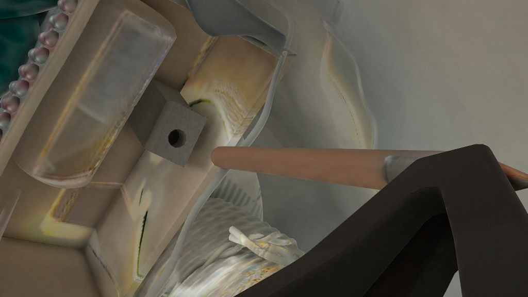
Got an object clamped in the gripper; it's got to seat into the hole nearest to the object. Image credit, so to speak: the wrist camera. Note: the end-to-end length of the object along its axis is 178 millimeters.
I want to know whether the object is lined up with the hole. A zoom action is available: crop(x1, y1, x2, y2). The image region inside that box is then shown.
crop(140, 90, 250, 200)
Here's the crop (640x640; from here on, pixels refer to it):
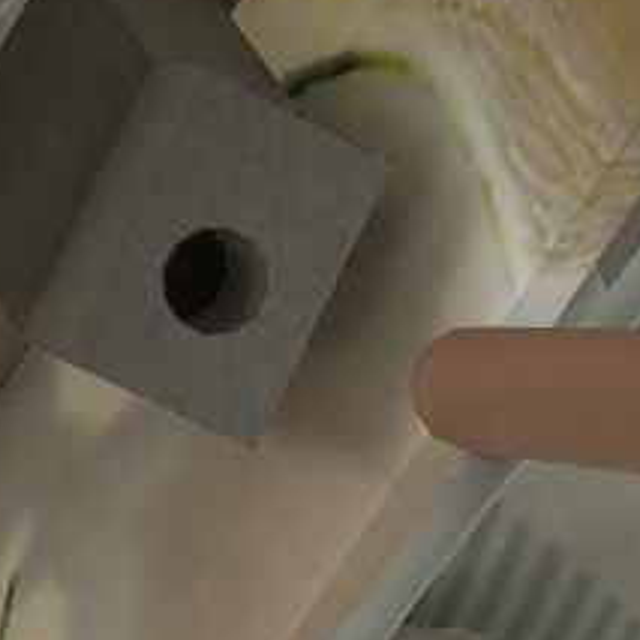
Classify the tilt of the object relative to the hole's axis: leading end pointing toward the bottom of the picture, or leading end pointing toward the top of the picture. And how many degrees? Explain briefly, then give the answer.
Leading end at (471, 387)
30 mm back along its center line: (599, 398)
If it were straight, that would be at (604, 436)
The difference has a component of 38.0 px toward the top of the picture
At about 14.67 px/mm, that's 38.0 / 14.67 = 2.6 mm
Its rear end leans asin(2.6 / 30) = 5° that way, so its leading end points toward the bottom of the picture
Answer: Down, 5°
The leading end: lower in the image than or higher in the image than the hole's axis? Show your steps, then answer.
Leading end at (471, 387), hole at (215, 281)
Gap along the axis ≈ 81.1 mm
Pushed straight in, it lands at (221, 297)
Its miss has a component of 16.9 px toward the bottom of the picture
Scale that way ≈ 10.18 px/mm
Offset = 16.9 / 10.18 = 1.7 mm
Answer: Lower
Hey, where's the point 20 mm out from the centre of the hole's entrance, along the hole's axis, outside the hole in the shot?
(266, 298)
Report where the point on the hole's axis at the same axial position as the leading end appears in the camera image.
(464, 366)
